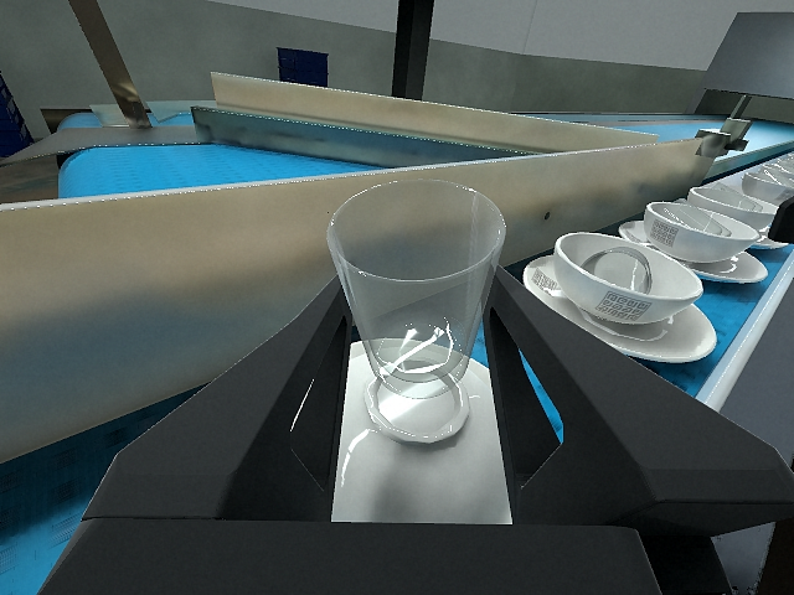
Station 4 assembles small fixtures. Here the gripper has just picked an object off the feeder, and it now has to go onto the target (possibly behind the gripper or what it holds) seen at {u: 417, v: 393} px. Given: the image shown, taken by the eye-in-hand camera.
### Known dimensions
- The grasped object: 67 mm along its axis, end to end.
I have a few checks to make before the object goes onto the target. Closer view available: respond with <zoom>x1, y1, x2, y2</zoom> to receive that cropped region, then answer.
<zoom>240, 190, 590, 540</zoom>
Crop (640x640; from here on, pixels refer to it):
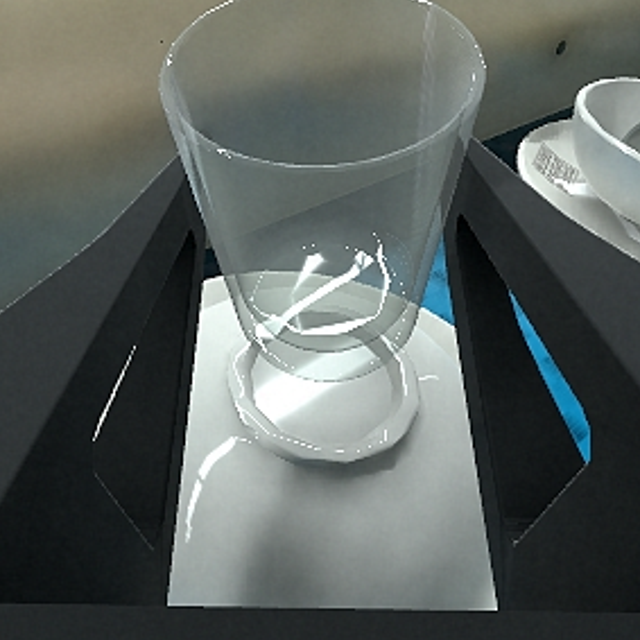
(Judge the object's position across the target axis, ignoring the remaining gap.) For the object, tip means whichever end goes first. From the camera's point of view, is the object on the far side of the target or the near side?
The far side
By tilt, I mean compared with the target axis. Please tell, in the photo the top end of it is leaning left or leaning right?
left
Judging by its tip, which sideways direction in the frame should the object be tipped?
Left
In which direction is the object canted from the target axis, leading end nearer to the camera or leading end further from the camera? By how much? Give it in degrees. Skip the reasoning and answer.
13° further
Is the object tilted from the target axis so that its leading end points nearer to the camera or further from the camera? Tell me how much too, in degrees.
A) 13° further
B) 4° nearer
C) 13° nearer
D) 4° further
A
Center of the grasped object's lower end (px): (326, 304)
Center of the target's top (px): (323, 371)
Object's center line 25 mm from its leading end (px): (324, 234)
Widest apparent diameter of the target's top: 196 px
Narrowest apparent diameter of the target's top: 157 px
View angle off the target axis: 39°
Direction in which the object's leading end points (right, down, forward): [0.06, 0.68, 0.73]
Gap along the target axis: 16 mm
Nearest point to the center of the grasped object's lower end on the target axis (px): (333, 325)
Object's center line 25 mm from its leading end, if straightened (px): (343, 218)
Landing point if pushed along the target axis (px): (317, 350)
